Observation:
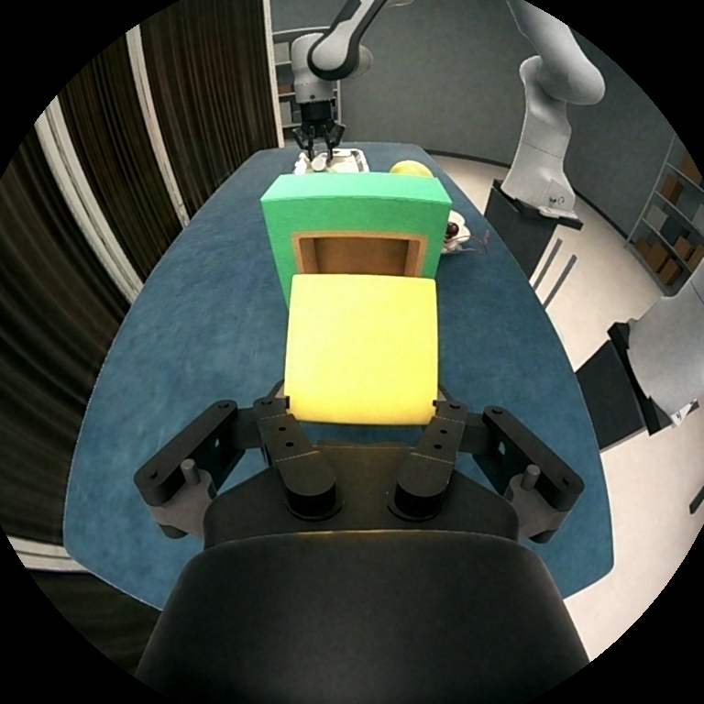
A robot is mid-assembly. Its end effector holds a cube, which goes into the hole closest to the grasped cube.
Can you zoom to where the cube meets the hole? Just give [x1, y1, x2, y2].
[170, 160, 490, 480]
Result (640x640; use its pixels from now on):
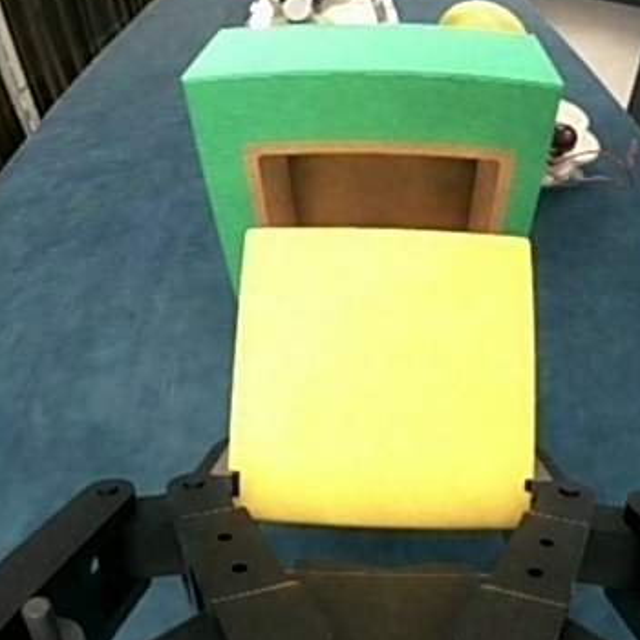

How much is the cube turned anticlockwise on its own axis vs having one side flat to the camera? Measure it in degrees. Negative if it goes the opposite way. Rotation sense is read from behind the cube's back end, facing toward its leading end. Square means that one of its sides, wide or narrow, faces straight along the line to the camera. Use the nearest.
-1

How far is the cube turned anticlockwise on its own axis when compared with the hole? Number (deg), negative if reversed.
-1

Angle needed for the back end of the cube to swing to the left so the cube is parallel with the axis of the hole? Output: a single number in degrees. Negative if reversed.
+1

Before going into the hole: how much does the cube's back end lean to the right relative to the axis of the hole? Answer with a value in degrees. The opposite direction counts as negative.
+1

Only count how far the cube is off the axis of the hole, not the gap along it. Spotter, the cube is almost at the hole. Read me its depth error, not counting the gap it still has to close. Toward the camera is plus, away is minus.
+4 mm

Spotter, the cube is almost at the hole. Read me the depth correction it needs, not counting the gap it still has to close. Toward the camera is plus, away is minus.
-4 mm

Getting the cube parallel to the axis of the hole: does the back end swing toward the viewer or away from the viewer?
toward

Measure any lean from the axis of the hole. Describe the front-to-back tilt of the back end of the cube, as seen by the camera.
Leaning away from the camera

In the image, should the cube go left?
Yes

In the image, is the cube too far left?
No

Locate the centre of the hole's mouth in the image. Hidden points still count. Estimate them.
(377, 246)

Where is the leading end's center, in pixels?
(384, 278)

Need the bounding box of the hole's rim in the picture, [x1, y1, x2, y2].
[256, 153, 502, 322]

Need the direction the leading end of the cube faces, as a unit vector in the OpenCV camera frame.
[0.03, -0.99, 0.16]

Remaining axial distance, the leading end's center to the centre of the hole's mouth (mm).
19 mm

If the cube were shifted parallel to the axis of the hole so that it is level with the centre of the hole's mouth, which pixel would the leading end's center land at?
(386, 238)
